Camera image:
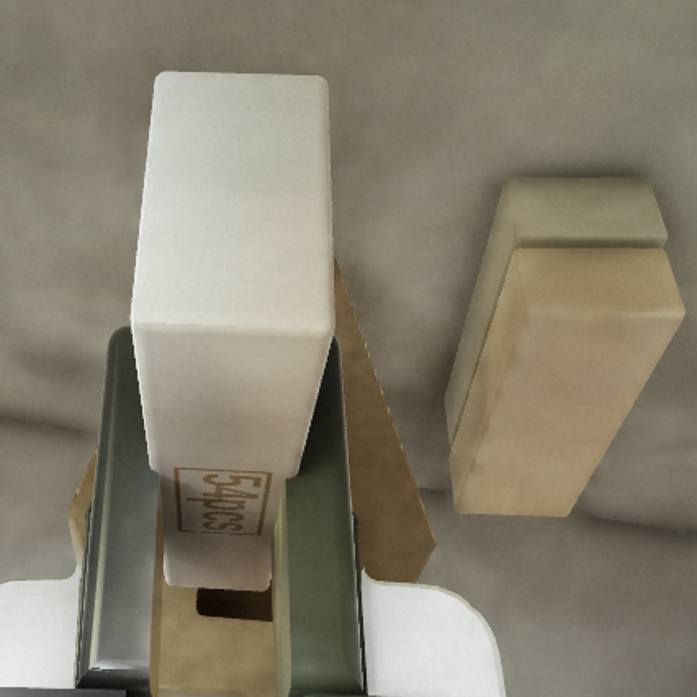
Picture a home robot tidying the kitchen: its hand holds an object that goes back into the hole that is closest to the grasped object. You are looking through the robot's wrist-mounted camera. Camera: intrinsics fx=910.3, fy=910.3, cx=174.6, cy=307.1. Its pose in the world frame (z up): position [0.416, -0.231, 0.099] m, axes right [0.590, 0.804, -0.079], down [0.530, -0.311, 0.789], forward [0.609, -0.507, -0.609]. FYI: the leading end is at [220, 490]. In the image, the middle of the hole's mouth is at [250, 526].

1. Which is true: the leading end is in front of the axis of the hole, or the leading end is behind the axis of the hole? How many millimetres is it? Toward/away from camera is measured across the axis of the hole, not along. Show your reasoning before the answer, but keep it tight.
Leading end at [220, 490], hole at [250, 526]
Gap along the axis ≈ 15.8 mm
Pushed straight in, it lands at [216, 534]
Its miss has a component of 13.1 px toward the viewer
Scale that way ≈ 5.78 px/mm
Offset = 13.1 / 5.78 = 2.3 mm
Answer: in front, 2.3 mm

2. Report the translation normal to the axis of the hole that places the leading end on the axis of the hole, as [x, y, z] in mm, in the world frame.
[3.3, 4.4, -1.8]

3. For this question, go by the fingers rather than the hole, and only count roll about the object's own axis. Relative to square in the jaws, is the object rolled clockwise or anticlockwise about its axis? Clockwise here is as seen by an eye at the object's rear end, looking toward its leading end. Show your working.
Across its leading end, its midline runs from [171, 487] to [270, 492]
Square in the fingers, that would run from [171, 489] to [270, 491]
So it's rolled about 2° clockwise
Answer: clockwise

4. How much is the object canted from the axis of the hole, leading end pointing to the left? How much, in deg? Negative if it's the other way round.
-1

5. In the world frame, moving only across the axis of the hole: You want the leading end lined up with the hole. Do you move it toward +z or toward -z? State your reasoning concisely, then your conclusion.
Move to the right ≈ 5.3 mm, along [0.60, 0.80, 0.09]
Move away from the viewer ≈ 2.3 mm, along [0.06, 0.07, -1.00]
z: 5.3 × 0.09 + 2.3 × -1.0 = -1.8 mm
Answer: -z

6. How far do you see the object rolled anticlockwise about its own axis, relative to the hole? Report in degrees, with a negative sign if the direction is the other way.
1

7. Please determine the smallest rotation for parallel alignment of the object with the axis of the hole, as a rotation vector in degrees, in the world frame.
[-4, -6, -1]

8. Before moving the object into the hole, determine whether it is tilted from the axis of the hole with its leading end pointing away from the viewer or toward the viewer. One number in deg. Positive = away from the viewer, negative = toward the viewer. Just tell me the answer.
8

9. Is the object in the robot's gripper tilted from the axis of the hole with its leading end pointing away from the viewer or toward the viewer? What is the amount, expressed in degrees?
away, 8 degrees

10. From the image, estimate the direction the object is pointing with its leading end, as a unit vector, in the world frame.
[0.81, -0.57, -0.13]

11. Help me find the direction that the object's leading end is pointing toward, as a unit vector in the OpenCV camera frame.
[0.03, 0.50, 0.86]

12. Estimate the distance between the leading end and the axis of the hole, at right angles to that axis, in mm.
5.8 mm
